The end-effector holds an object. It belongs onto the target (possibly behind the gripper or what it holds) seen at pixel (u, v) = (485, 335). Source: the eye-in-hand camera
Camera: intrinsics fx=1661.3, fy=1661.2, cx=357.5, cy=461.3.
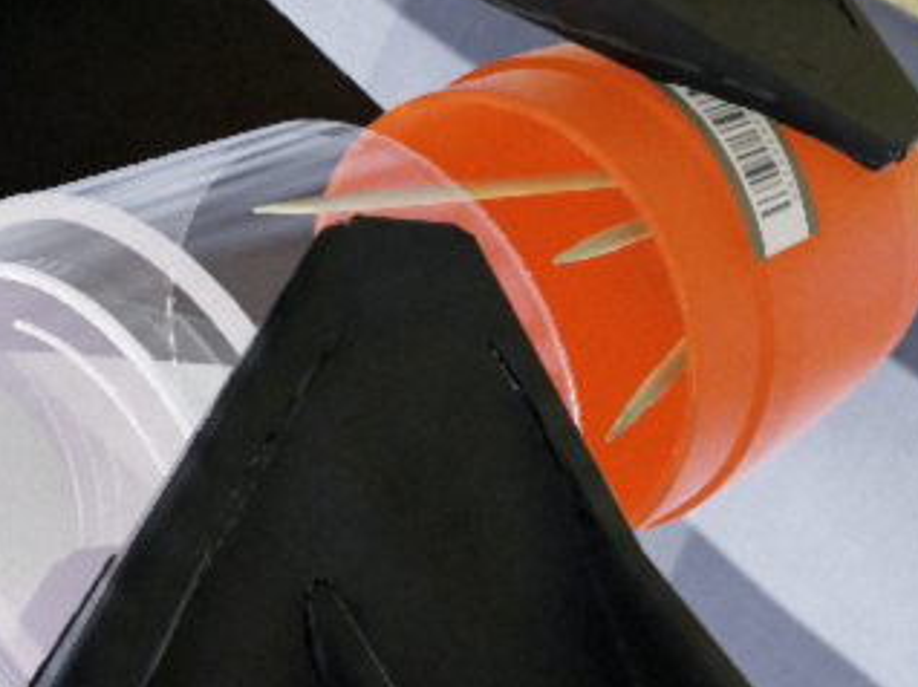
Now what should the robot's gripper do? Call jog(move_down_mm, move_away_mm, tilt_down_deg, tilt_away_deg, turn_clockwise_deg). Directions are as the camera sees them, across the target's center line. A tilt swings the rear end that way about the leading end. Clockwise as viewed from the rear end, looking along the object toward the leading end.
jog(-0.2, -3.1, -1, 0, 0)
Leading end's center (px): (356,395)
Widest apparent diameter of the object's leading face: 559 px
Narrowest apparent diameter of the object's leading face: 378 px
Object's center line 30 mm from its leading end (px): (88,524)
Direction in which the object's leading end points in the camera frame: [0.67, -0.35, 0.66]
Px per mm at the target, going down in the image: 11.0
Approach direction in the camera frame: [0.67, -0.33, 0.66]
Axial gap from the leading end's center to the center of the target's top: 14.7 mm
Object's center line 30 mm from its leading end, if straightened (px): (85,516)
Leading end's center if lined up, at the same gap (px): (378,383)
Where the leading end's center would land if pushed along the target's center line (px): (463,348)
